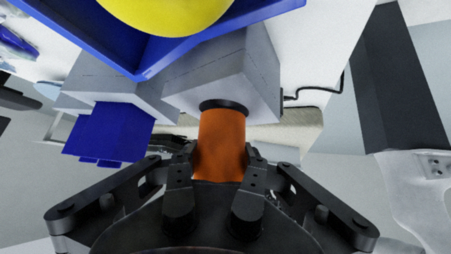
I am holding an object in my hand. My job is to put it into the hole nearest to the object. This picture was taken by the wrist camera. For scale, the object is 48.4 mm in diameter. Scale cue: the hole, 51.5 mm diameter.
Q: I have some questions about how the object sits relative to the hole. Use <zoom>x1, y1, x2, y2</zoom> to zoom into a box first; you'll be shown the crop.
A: <zoom>170, 70, 290, 190</zoom>
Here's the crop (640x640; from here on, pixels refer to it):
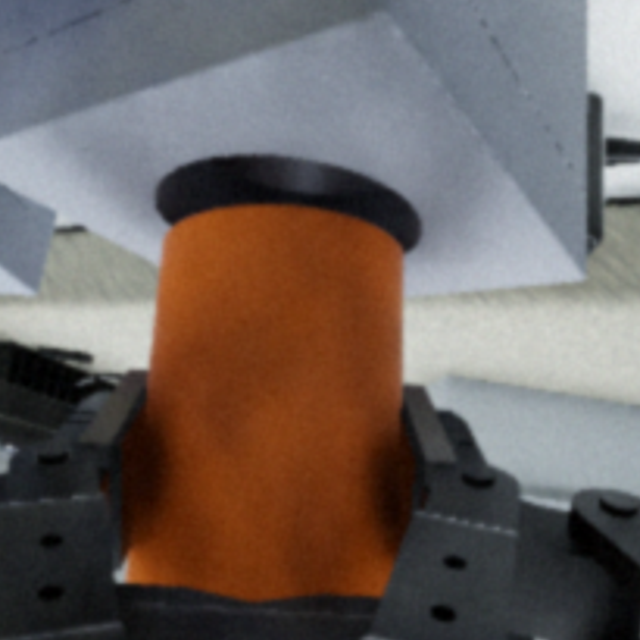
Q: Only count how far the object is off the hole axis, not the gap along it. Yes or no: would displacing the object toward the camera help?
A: Yes
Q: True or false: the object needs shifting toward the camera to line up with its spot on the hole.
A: True
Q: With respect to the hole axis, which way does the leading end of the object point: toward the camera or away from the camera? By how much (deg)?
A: 1° toward
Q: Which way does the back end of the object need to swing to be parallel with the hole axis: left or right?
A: Left
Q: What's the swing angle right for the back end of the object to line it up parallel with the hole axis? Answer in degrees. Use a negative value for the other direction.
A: -4
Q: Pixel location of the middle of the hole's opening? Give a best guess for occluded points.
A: [287, 222]
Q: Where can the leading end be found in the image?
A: [283, 253]
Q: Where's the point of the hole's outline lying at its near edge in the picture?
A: [296, 158]
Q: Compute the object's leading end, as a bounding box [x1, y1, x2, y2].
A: [163, 202, 403, 291]
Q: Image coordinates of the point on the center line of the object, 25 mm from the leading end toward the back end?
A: [276, 375]
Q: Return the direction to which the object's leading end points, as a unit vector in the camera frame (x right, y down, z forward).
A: [0.05, -0.95, 0.30]
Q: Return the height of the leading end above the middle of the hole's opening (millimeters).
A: 5
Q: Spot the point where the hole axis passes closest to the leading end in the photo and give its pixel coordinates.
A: [284, 244]
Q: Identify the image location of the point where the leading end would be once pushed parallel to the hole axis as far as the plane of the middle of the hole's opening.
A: [286, 232]
